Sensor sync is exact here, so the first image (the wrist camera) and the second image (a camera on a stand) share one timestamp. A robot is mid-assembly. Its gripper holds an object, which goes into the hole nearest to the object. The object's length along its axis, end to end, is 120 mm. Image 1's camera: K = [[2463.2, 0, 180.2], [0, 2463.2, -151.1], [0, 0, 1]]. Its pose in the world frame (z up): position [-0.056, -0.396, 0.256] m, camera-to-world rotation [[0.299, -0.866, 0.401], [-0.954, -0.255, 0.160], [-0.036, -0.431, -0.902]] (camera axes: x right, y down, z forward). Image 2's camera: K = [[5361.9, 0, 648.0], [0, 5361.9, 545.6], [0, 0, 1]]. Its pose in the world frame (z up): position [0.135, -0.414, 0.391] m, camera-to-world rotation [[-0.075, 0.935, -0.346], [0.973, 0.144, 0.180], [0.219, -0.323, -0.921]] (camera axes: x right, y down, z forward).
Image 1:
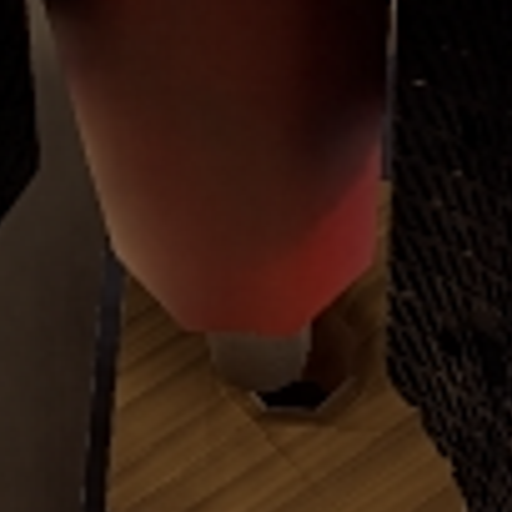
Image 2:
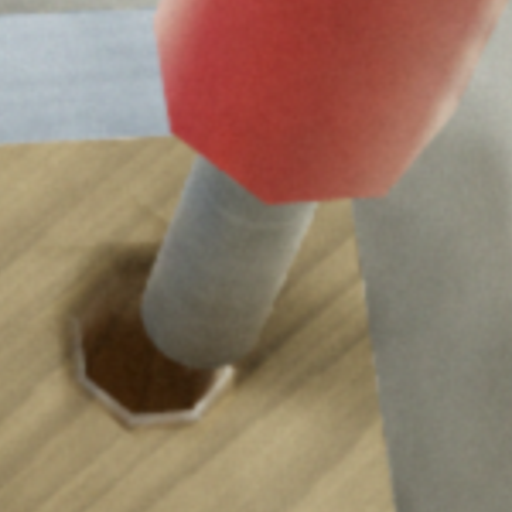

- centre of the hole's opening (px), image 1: [293, 344]
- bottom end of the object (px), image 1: [259, 345]
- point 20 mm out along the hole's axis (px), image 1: [295, 280]
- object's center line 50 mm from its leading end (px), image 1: [241, 167]
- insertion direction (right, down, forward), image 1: [0.04, 0.43, 0.90]
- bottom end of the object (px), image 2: [201, 315]
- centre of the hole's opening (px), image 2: [157, 334]
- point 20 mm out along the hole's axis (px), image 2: [198, 225]
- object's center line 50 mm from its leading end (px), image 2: [329, 5]
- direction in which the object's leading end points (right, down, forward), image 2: [-0.23, 0.34, 0.91]
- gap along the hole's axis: 1.6 mm
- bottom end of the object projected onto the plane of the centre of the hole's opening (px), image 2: [198, 323]
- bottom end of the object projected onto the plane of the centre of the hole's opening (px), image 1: [259, 349]
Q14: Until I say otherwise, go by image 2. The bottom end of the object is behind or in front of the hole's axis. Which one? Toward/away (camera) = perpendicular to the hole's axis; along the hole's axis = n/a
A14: behind
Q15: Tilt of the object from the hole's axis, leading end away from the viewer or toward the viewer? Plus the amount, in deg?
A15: toward, 1.0°
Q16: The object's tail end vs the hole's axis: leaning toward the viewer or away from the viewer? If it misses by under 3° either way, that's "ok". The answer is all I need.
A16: ok
